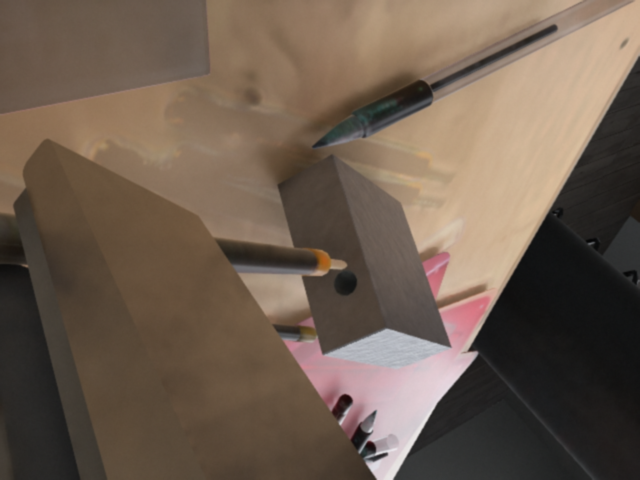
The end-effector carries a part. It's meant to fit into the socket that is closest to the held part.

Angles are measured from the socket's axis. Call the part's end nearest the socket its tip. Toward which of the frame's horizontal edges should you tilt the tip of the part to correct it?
Toward the bottom edge
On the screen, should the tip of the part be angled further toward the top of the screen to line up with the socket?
No
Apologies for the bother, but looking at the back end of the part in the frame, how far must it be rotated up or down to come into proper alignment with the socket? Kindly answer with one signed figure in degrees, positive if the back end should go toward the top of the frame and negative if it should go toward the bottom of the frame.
+6°
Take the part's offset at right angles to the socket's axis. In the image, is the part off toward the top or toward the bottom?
Top
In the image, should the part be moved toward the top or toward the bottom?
Bottom
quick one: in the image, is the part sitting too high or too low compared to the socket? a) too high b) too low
a
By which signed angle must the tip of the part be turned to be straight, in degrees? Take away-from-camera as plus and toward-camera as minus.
-15°
